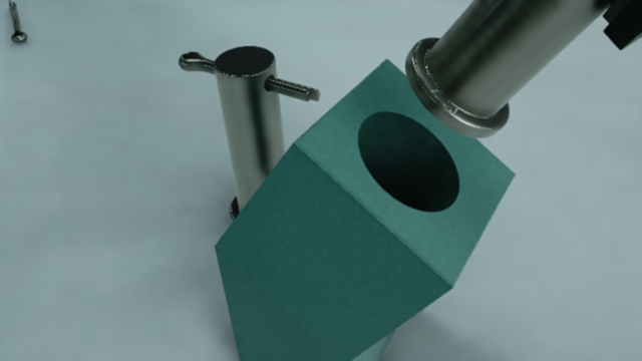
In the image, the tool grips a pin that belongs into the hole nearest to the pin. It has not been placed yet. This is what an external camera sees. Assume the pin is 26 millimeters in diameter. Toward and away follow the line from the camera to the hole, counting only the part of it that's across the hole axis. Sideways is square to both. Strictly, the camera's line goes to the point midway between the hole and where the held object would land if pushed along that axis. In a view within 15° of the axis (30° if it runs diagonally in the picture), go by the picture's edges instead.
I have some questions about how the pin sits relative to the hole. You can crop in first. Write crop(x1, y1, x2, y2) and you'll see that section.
crop(290, 0, 600, 310)
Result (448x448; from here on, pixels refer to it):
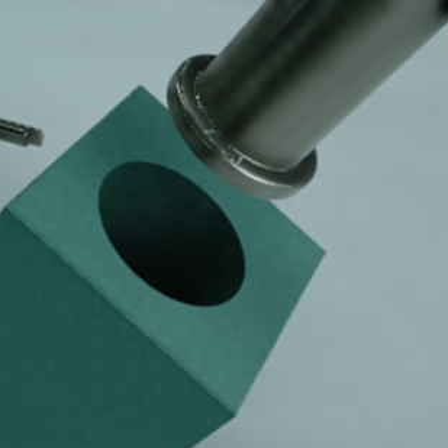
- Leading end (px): (236, 132)
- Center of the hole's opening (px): (173, 231)
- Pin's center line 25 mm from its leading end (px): (351, 13)
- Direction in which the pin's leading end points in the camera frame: [-0.48, 0.55, 0.68]
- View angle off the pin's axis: 59.7°
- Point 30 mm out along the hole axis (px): (295, 109)
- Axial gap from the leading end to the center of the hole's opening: 18.4 mm
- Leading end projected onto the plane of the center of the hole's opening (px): (167, 203)
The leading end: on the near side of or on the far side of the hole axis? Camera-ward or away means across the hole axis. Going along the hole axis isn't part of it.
Far side
